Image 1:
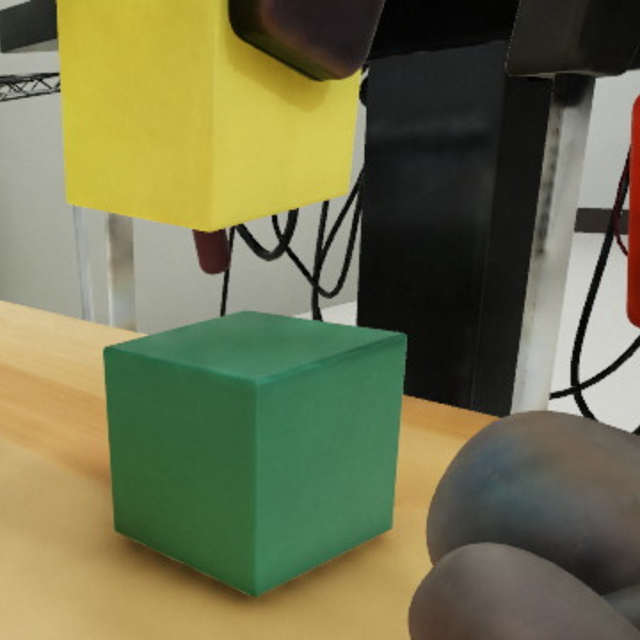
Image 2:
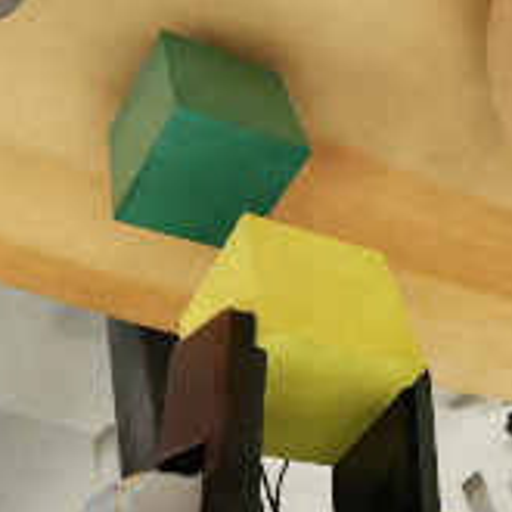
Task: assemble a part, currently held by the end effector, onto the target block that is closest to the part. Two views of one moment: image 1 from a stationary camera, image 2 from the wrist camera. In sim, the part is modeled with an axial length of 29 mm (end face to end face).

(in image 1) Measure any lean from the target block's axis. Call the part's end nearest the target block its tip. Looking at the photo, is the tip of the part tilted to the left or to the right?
To the left.

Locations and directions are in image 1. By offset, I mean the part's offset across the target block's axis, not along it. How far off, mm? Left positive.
6 mm

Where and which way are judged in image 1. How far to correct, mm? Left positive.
-6 mm

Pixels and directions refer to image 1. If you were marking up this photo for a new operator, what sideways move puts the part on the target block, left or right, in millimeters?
Right, 6 mm

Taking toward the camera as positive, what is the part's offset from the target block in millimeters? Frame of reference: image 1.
-14 mm

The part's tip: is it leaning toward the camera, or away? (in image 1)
away
